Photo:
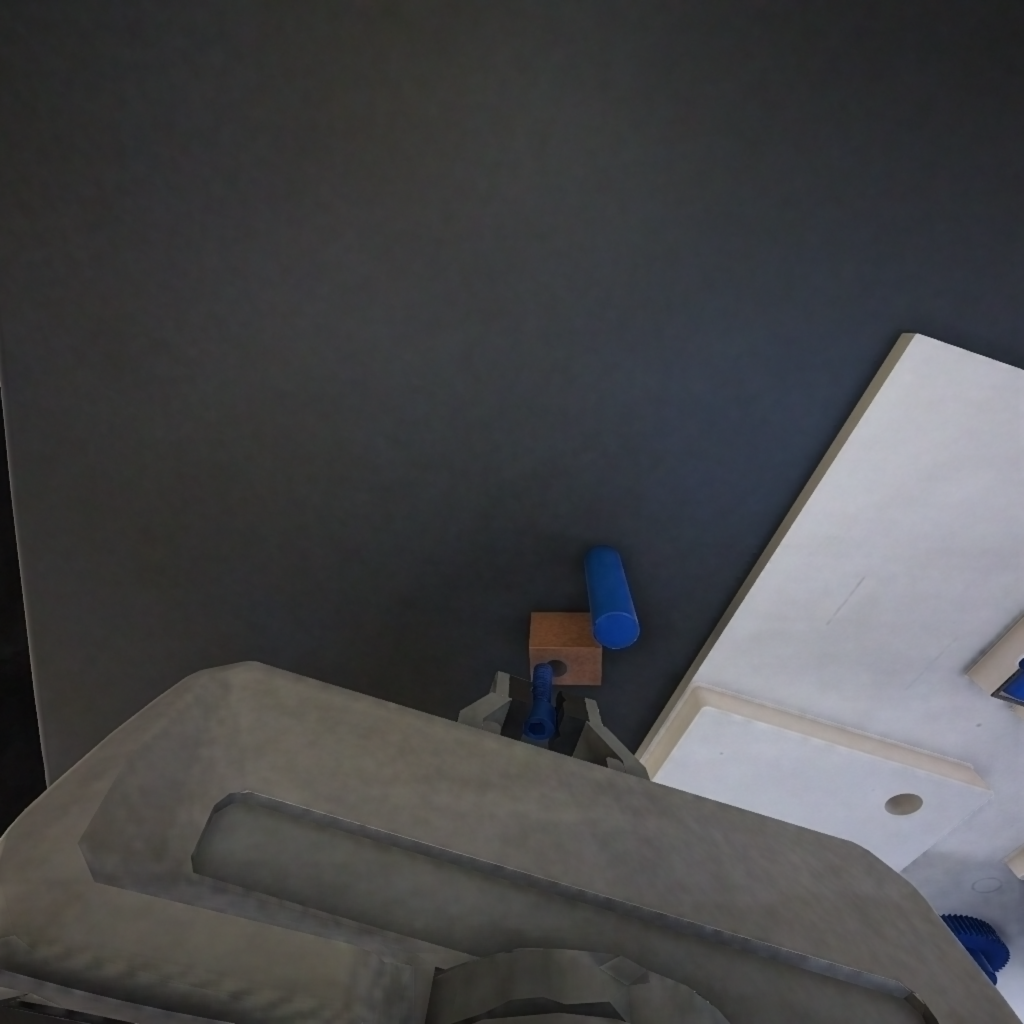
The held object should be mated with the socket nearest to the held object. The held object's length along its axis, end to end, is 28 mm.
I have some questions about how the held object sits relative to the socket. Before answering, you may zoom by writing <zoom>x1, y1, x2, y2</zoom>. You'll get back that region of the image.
<zoom>480, 620, 620, 760</zoom>
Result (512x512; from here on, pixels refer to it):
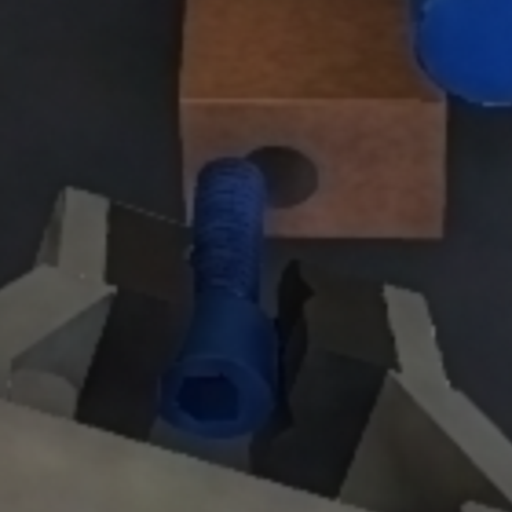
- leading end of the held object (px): (231, 182)
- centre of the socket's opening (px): (277, 177)
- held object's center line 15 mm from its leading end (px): (224, 290)
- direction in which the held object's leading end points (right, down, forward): [0.11, -0.46, 0.88]
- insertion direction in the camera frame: [0.09, -0.40, 0.91]
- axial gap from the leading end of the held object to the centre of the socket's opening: 0.68 cm
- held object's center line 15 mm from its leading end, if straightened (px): (228, 283)
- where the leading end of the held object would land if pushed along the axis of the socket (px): (232, 141)

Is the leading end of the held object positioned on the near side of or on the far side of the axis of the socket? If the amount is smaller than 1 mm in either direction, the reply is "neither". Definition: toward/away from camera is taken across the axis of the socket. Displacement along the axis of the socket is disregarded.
near side

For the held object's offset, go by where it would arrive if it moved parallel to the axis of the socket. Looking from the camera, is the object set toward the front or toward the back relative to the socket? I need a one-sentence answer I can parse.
It is set toward the front.

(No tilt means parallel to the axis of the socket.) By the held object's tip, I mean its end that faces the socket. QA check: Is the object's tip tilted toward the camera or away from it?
The tip is tilted 3.8° toward the camera.

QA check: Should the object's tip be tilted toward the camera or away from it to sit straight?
The tip should be tilted 3.8° away from the camera.

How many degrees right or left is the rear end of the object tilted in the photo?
1.7° left.

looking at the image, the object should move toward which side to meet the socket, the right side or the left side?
the right side

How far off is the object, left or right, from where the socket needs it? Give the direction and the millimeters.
5.4 mm left

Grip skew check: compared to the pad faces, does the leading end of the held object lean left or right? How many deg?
0.4 degrees left
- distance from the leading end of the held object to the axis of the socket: 0.76 cm
